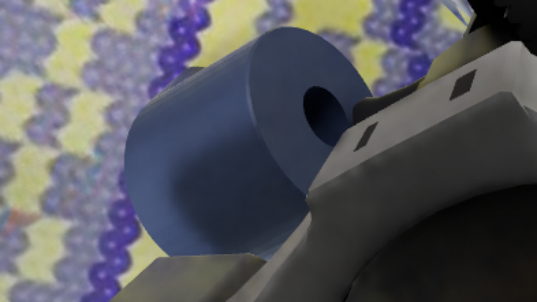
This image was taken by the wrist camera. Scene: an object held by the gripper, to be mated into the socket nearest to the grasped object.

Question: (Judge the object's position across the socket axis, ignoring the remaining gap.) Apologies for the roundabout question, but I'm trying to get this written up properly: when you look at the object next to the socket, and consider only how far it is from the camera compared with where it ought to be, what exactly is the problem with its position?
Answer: It's too far from the camera
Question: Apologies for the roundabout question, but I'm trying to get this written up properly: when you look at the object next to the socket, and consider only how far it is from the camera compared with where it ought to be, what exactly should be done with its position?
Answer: Move it closer to the camera
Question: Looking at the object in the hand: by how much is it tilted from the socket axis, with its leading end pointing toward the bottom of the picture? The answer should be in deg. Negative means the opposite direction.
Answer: 1
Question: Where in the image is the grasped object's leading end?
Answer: [369, 129]
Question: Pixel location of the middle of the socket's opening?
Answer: [326, 116]
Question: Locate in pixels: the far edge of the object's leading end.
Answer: [381, 122]
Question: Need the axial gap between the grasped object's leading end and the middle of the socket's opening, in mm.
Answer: 3 mm
